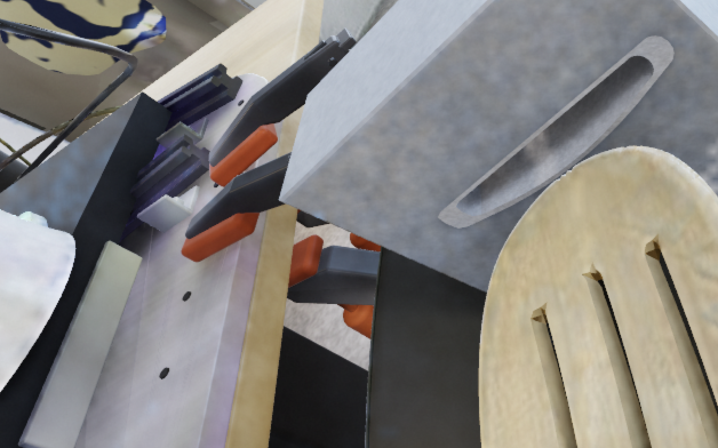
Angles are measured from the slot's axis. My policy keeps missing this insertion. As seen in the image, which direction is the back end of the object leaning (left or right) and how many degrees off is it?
Right, 3 degrees
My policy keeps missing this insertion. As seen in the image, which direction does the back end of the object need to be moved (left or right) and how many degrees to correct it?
Left, 3 degrees
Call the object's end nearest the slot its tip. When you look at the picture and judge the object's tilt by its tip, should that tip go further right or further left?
The tip should go further right.
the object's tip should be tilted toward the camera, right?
no
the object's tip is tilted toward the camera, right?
yes
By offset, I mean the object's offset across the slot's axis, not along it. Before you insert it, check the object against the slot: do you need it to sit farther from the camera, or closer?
Farther
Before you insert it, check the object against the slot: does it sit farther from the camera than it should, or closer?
Closer
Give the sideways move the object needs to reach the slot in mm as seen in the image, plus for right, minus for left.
-1 mm
